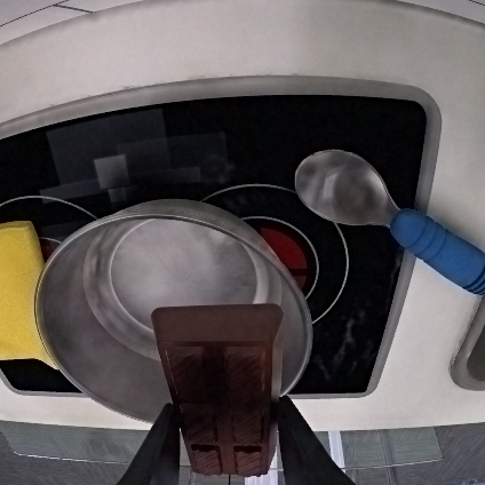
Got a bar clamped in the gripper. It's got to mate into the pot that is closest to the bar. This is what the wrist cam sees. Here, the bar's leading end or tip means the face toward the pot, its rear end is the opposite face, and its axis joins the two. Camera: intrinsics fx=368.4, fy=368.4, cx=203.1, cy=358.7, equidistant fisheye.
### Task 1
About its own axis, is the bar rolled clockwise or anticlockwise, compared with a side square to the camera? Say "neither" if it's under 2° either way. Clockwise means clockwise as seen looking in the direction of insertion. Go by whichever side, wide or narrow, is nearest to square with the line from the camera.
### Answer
anticlockwise

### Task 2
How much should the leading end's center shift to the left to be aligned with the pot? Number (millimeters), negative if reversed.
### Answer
22.9

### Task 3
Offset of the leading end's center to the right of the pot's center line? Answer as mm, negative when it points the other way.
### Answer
22.9

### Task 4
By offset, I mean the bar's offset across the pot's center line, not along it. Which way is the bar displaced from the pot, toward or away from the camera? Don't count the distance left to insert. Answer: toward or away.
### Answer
toward

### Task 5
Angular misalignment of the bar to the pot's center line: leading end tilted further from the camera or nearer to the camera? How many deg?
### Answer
further, 1°

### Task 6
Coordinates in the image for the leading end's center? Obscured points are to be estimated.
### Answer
(225, 394)

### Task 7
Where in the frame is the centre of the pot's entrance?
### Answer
(167, 347)

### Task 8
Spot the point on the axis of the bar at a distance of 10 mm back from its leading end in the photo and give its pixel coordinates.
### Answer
(223, 419)

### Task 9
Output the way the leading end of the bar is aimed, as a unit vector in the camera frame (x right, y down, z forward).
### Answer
[0.09, -0.71, 0.70]

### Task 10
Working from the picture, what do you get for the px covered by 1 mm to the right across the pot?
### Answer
2.4

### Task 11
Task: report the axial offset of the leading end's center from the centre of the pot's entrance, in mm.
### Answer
33.2 mm

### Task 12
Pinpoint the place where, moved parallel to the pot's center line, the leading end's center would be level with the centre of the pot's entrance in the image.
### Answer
(229, 325)

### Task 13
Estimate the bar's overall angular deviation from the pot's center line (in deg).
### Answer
1°
